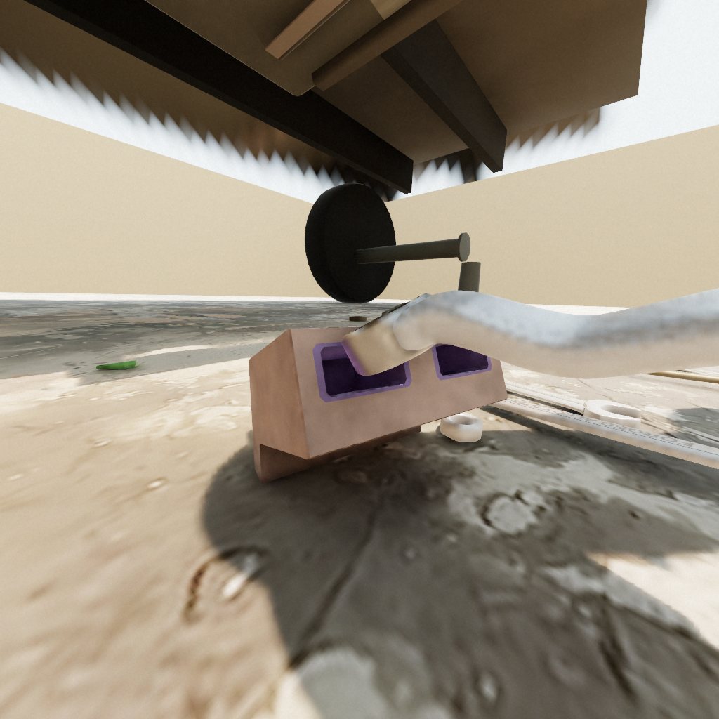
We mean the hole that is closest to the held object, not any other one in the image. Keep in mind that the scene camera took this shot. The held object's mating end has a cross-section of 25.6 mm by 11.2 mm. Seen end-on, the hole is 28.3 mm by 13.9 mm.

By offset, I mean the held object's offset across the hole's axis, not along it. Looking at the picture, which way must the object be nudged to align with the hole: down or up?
Down

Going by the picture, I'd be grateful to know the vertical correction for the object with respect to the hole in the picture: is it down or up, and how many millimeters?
Down, 6.2 mm

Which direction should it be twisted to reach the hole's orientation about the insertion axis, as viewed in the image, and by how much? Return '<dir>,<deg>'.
clockwise,22
